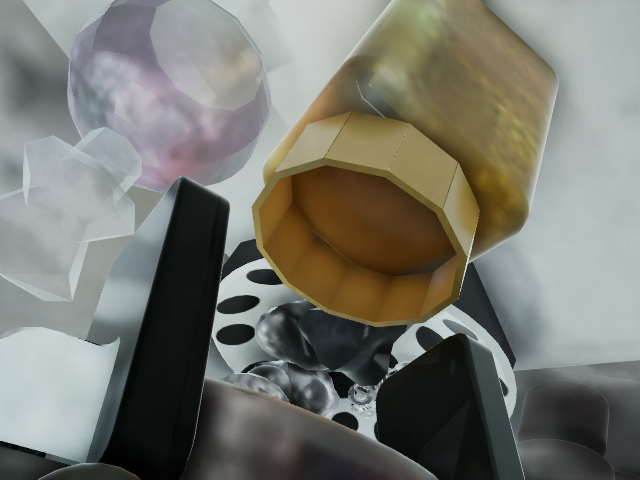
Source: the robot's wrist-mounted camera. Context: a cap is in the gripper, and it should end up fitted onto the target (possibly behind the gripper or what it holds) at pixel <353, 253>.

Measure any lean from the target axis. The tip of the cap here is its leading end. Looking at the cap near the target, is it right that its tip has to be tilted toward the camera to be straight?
No
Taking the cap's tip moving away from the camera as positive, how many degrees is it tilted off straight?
-15.8°
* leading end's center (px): (291, 432)
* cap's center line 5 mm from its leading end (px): (278, 470)
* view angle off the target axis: 47.9 degrees
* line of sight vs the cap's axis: 81.7 degrees
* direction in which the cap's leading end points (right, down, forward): [0.32, -0.84, 0.44]
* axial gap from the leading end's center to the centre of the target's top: 34 mm
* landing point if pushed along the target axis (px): (366, 259)
